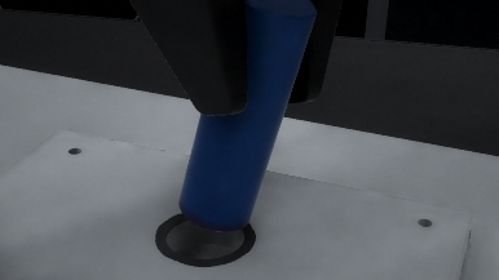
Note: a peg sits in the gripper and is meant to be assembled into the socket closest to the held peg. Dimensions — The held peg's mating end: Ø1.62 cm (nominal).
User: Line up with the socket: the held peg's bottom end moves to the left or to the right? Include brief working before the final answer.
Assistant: Lower end at (214, 210), socket at (205, 236)
Gap along the axis ≈ 4.2 mm
Pushed straight in, it lands at (214, 226)
Its miss has a component of 9.2 px to the right
Scale that way ≈ 4.56 px/mm
Offset = 9.2 / 4.56 = 2.0 mm
Answer: left

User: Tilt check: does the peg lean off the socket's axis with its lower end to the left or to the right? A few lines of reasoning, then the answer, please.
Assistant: Lower end at (214, 210)
30 mm back along its center line: (249, 91)
If it were straight, that would be at (213, 83)
The difference has a component of 36.2 px to the right
At about 5.05 px/mm, that's 36.2 / 5.05 = 7.2 mm
Its tail end leans asin(7.2 / 30) = 14° that way, so its lower end points to the left
Answer: left

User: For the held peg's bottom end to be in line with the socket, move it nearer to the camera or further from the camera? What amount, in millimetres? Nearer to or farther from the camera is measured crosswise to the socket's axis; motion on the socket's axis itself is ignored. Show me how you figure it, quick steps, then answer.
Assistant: Lower end at (214, 210), socket at (205, 236)
Gap along the axis ≈ 4.2 mm
Pushed straight in, it lands at (214, 226)
Its miss has a component of 9.5 px further from the camera
Scale that way ≈ 2.53 px/mm
Offset = 9.5 / 2.53 = 3.8 mm
Answer: nearer, 3.8 mm

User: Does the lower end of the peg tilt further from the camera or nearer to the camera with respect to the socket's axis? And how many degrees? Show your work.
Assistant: If it were straight, the peg would be seen about 57° from end-on
It's seen about 55° from end-on
Its tail end leans 57 - 55 = 2° nearer to the camera, so its lower end points further from the camera
Answer: further, 2°
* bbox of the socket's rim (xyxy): [165, 214, 244, 259]
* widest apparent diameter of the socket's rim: 79 px
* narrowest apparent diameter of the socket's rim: 44 px
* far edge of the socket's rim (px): (205, 214)
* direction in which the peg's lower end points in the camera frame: [-0.30, 0.77, 0.56]
